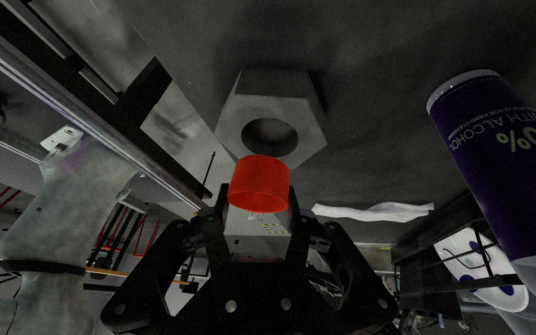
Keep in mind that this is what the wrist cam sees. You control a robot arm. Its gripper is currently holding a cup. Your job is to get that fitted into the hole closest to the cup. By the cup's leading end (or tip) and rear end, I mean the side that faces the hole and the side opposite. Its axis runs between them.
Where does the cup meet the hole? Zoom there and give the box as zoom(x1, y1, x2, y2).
zoom(190, 90, 310, 210)
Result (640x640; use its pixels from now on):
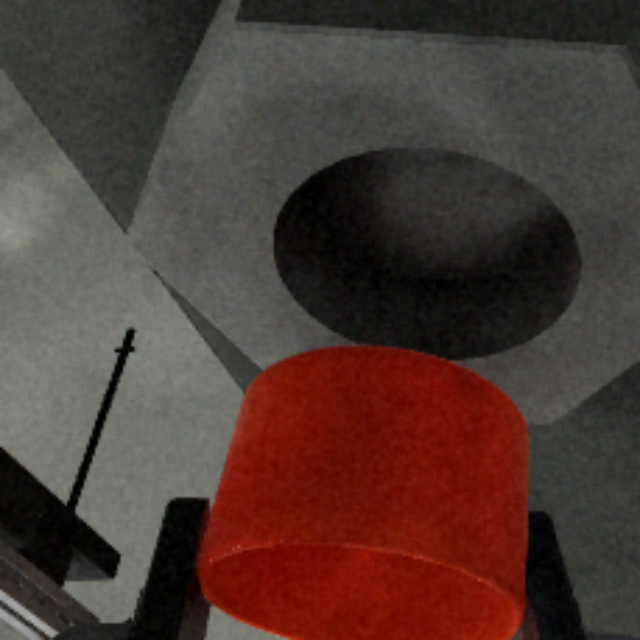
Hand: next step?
Tilt the cup's rear end 4° nearer to the camera, pivoting on its leading end. Shift the cup 3.2 mm to the right and 17.2 mm nearer to the camera. Then guide it straight in.
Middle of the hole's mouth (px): (425, 267)
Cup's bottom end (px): (386, 417)
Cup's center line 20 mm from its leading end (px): (372, 520)
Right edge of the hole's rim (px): (577, 288)
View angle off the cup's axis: 61°
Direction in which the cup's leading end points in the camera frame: [0.11, -0.87, 0.49]
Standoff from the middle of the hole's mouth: 21.0 mm
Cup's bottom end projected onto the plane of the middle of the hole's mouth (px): (399, 325)
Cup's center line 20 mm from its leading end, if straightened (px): (372, 516)
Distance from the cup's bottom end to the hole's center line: 17.5 mm
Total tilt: 4°
